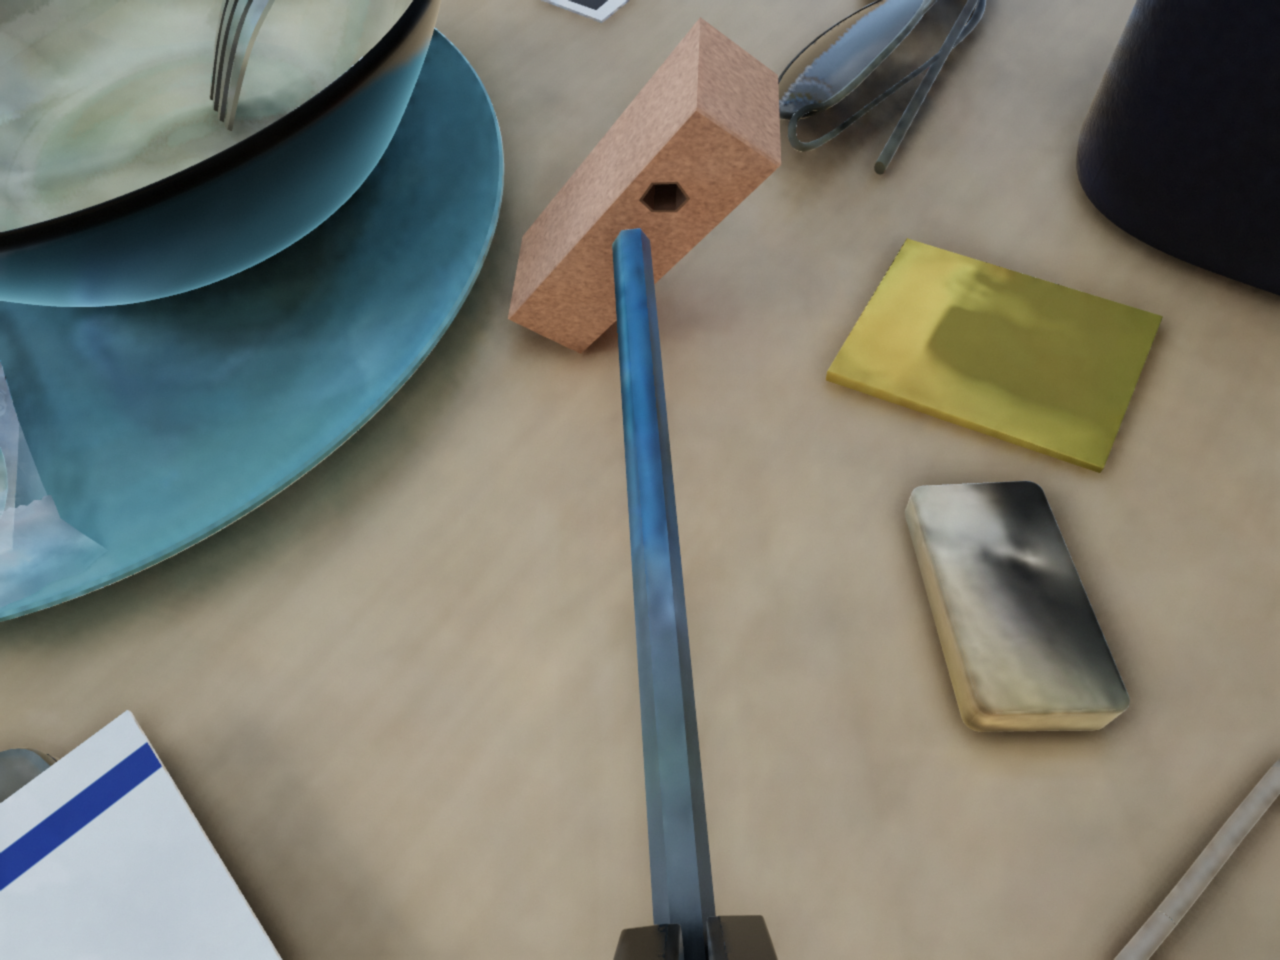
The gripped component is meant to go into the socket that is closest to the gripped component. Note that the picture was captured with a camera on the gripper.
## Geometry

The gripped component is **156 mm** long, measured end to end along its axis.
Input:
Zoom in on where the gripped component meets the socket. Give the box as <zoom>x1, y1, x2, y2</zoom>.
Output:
<zoom>470, 60, 800, 390</zoom>
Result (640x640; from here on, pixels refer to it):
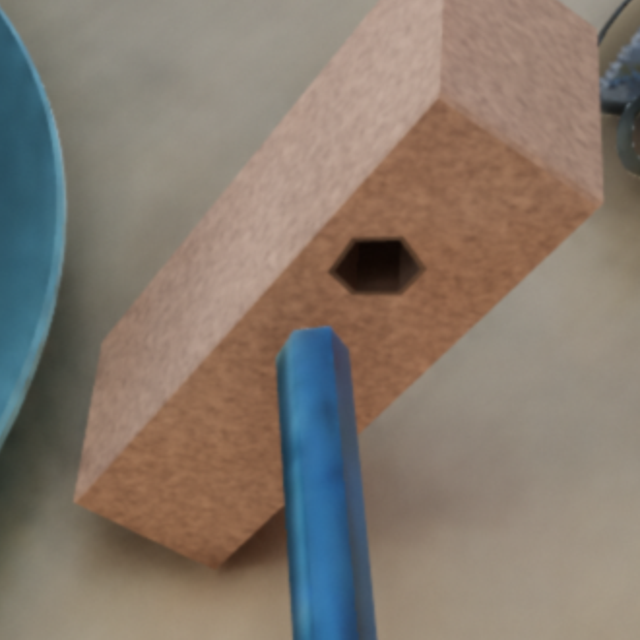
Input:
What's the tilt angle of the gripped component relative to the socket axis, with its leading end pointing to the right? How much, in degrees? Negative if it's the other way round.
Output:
-7
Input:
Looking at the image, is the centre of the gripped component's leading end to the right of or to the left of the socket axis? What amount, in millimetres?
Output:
6.4 mm left
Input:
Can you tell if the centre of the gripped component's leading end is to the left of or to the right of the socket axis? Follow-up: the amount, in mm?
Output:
6.4 mm left
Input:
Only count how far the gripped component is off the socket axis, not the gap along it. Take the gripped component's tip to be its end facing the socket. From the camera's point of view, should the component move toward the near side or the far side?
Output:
Toward the far side.
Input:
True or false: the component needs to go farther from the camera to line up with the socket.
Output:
True
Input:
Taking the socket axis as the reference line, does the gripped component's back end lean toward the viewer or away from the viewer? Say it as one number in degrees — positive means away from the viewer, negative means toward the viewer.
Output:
-3
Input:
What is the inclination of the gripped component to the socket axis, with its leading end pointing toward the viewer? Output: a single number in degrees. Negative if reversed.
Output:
-3
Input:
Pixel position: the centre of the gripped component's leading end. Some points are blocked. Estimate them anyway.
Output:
x=312, y=347
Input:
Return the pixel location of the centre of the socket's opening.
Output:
x=377, y=266
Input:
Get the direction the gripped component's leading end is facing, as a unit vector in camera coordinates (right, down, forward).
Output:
[-0.06, -0.83, 0.56]
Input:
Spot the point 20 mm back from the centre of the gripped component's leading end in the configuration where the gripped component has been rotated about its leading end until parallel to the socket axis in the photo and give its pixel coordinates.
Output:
x=299, y=492
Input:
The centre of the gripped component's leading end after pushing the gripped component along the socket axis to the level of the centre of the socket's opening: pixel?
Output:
x=324, y=214
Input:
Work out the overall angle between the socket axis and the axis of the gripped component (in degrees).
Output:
7
